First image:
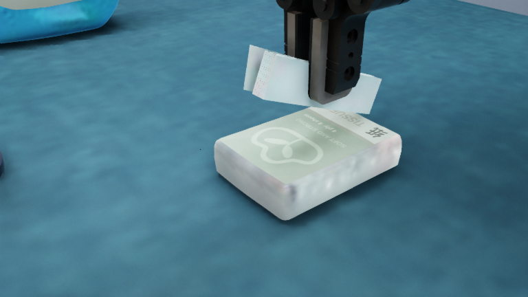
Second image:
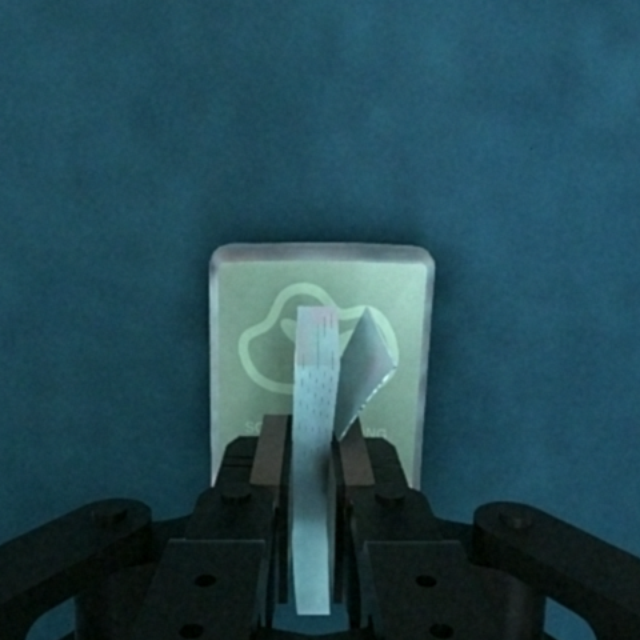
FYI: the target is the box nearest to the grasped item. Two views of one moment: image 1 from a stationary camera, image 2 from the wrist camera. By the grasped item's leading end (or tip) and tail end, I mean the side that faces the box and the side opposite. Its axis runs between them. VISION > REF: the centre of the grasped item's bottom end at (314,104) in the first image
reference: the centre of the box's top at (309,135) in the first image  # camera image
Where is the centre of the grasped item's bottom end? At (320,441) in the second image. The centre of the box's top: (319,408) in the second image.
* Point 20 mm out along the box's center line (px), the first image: (311,97)
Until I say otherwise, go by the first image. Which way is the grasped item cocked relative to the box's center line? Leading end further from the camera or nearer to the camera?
Nearer
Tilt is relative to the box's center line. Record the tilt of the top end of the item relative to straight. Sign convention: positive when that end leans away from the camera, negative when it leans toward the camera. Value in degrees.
16.5°
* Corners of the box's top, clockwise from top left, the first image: (216,138), (328,98), (400,131), (284,184)
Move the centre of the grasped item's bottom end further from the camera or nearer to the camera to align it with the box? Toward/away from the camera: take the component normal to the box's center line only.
Nearer
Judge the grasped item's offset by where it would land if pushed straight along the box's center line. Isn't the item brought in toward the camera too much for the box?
No
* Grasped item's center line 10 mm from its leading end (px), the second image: (321,474)
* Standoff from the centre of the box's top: 16 mm
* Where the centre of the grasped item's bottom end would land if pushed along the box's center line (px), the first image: (312,133)
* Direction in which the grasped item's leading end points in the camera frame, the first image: [-0.28, 0.93, 0.25]
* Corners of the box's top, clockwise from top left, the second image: (216,258), (427,262), (413,545), (218,542)
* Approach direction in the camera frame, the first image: [0.00, 0.87, 0.50]
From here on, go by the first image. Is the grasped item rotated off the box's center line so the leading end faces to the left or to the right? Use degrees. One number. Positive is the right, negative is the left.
-14.9
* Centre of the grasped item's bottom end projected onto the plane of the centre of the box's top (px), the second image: (320,417)
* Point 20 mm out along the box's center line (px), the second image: (319,439)
